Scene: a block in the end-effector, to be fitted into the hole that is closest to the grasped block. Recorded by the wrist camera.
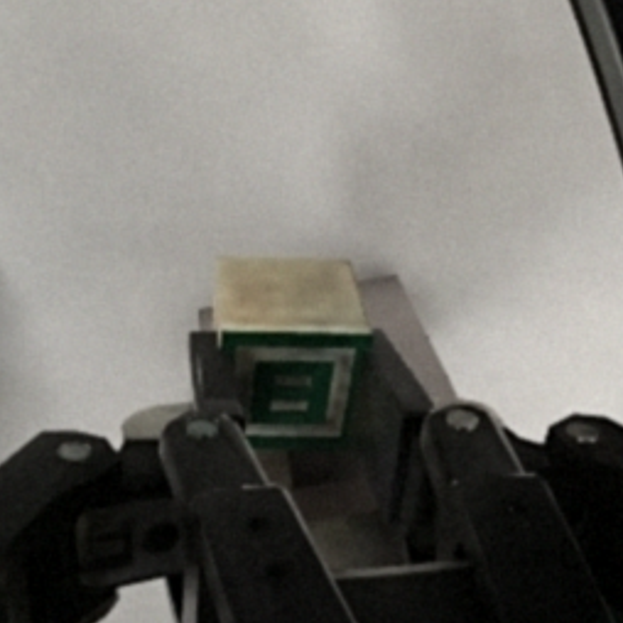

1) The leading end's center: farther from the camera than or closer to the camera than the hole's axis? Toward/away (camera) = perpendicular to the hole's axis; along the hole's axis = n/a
farther
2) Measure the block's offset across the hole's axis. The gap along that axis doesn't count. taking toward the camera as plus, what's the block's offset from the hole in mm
-15 mm
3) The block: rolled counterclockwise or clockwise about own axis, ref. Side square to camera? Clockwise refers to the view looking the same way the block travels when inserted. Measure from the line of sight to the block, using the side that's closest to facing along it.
counterclockwise
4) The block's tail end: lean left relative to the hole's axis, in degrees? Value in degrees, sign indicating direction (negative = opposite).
-12.5
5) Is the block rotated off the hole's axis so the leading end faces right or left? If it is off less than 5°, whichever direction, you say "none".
left
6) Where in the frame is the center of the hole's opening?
(362, 461)
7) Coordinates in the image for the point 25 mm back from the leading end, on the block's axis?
(289, 305)
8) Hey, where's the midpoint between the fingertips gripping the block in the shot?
(284, 376)
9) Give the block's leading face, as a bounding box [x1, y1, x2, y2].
[210, 363, 352, 450]
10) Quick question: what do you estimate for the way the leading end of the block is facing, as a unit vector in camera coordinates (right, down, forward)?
[-0.02, 0.87, 0.50]
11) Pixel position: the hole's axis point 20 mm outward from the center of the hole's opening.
(355, 380)
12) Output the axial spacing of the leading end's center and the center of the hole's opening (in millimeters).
6 mm
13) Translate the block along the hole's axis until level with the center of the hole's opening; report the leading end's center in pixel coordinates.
(281, 428)
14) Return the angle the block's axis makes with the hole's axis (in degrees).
13.2°
